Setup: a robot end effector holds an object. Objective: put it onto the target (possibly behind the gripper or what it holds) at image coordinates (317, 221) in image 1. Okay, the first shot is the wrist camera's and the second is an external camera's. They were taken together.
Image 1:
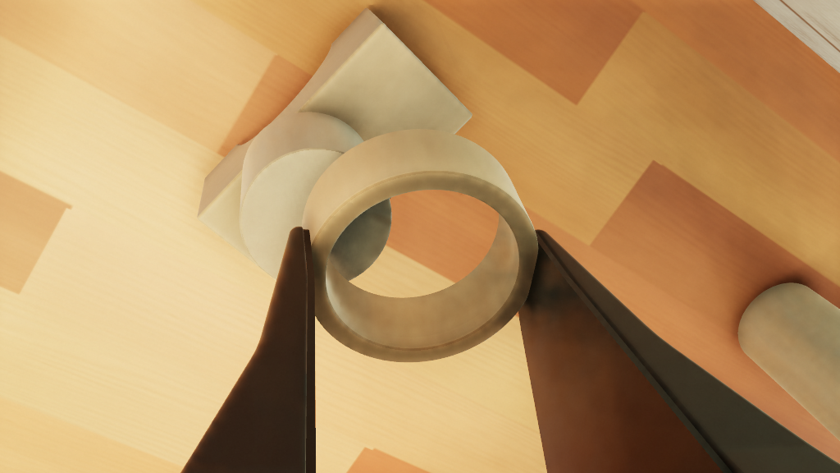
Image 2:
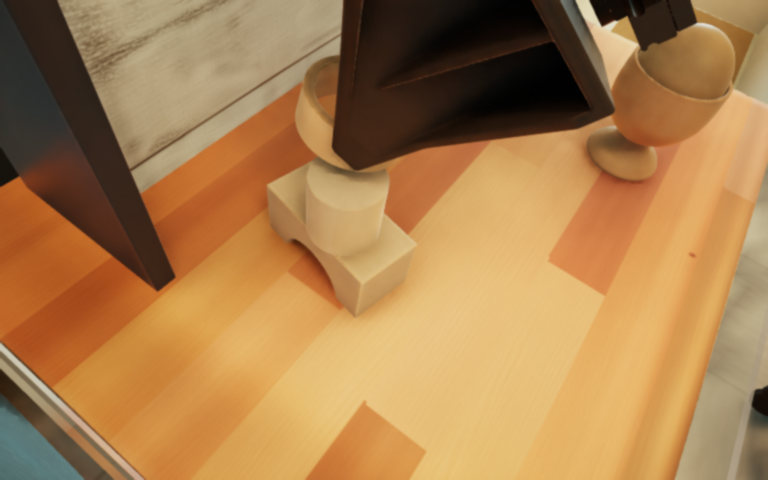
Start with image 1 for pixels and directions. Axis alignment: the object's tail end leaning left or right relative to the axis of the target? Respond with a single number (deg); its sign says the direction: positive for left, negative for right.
4
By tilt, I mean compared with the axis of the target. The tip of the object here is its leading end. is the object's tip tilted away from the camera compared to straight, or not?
no
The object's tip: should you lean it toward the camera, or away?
away
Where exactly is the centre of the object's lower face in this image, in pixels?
(411, 226)
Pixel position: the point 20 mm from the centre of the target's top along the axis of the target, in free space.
(325, 265)
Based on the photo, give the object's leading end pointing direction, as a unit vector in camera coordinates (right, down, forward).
[-0.15, -0.55, 0.82]
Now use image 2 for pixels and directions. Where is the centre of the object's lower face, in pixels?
(351, 128)
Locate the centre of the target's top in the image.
(348, 176)
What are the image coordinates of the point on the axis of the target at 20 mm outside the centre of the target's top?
(353, 133)
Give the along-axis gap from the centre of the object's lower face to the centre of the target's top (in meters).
0.0070 m
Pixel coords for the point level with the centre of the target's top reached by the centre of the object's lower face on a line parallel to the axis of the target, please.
(350, 142)
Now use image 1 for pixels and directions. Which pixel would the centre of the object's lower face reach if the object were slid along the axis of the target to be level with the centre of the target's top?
(405, 213)
